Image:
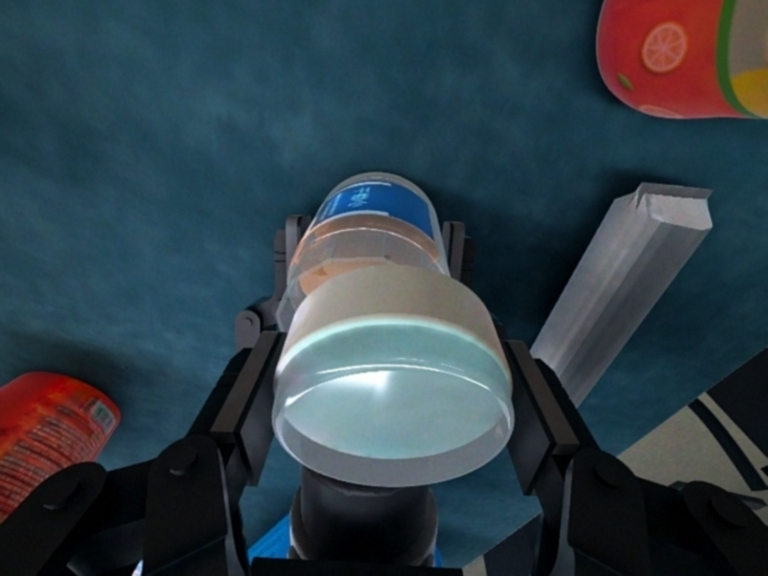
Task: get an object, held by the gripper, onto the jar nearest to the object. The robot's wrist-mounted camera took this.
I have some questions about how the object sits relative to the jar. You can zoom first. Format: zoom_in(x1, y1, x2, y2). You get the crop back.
zoom_in(150, 150, 560, 560)
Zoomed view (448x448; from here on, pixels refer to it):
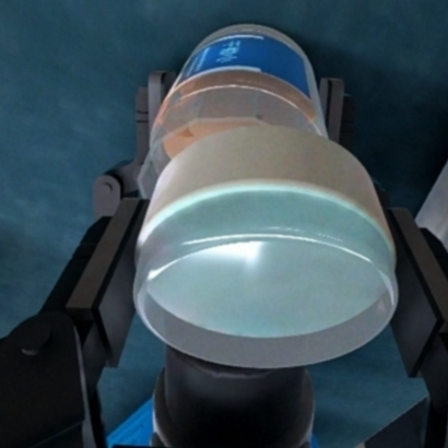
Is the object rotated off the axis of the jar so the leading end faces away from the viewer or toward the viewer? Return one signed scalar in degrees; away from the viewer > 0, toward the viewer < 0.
-3
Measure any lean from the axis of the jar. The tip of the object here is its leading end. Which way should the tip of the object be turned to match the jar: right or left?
Right
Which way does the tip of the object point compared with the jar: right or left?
Left
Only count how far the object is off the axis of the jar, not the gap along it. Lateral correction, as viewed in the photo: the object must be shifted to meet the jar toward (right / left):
Left
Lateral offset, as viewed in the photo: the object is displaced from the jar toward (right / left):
Right
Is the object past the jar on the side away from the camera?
Yes
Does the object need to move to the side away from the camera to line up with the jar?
No
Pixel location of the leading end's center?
(263, 215)
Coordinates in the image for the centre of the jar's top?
(234, 199)
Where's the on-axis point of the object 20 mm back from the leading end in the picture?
(264, 271)
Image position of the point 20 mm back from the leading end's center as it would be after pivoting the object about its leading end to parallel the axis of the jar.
(262, 269)
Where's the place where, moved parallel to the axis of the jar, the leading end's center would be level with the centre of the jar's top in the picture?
(264, 206)
